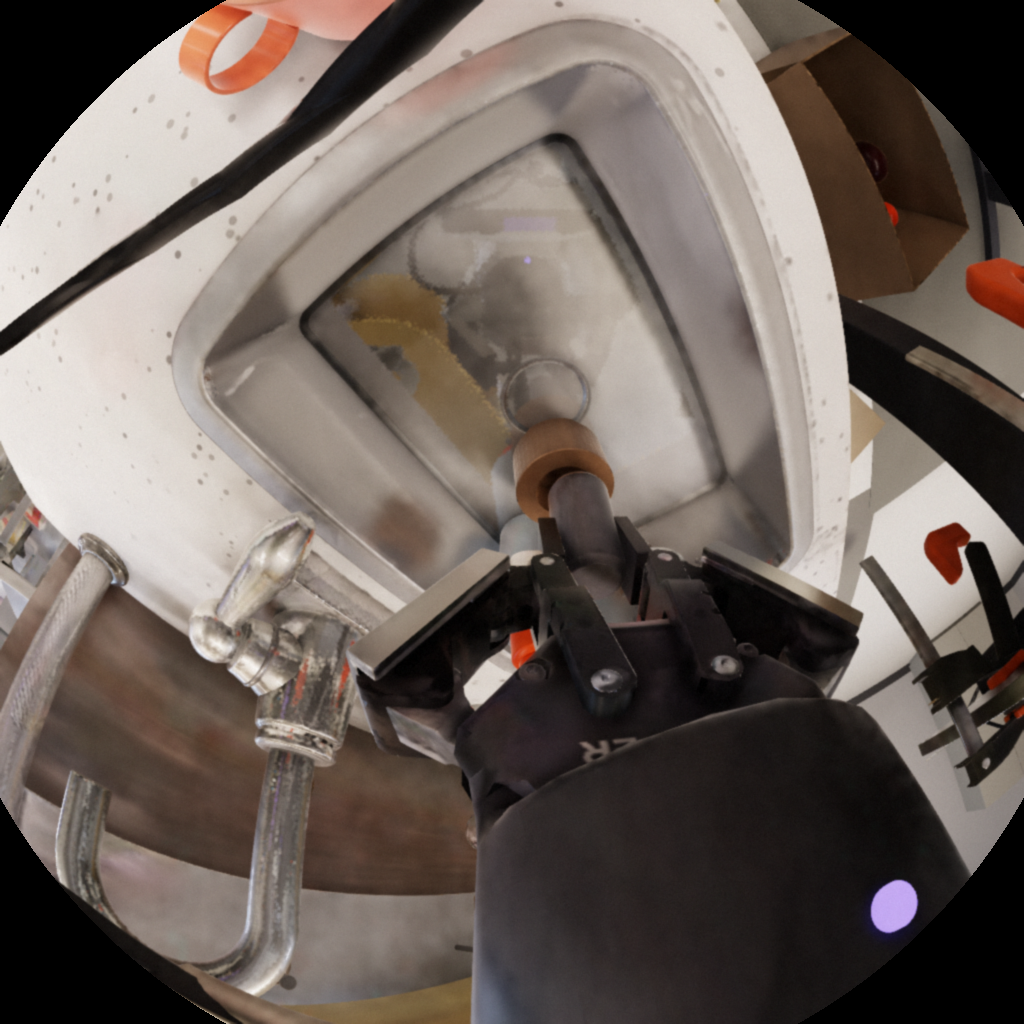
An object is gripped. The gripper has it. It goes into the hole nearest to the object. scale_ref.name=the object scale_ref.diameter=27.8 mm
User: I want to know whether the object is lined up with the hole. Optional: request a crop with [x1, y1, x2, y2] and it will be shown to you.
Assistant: [490, 430, 670, 610]
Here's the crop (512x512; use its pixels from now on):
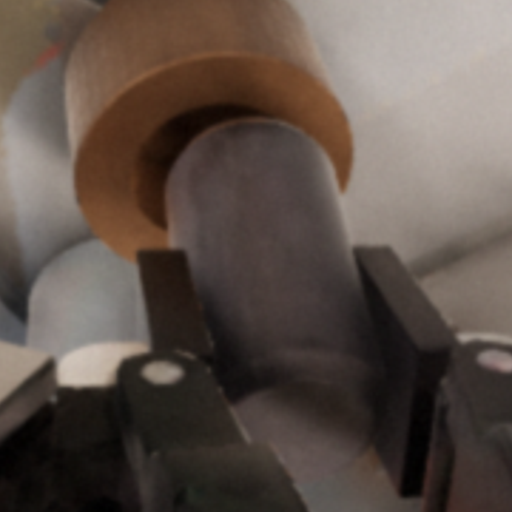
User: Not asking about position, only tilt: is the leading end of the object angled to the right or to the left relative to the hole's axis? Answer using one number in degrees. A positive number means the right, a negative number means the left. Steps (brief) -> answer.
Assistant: Leading end at (247, 174)
50 mm back along its center line: (287, 411)
If it were straight, that would be at (310, 406)
The difference has a component of 23.6 px to the left
At about 7.48 px/mm, that's 23.6 / 7.48 = 3.2 mm
Its tail end leans asin(3.2 / 50) = 4° that way, so its leading end points to the right
So: 4
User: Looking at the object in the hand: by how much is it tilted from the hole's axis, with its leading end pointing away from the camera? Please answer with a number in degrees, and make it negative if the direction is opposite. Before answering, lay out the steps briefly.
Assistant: If it were straight, the object would be seen about 40° from end-on
It's seen about 40° from end-on
Its tail end leans 40 - 40 = 0°
So: 0
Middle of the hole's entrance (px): (216, 174)
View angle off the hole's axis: 39°
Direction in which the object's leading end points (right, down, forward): [0.01, -0.67, 0.74]
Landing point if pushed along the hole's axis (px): (245, 167)
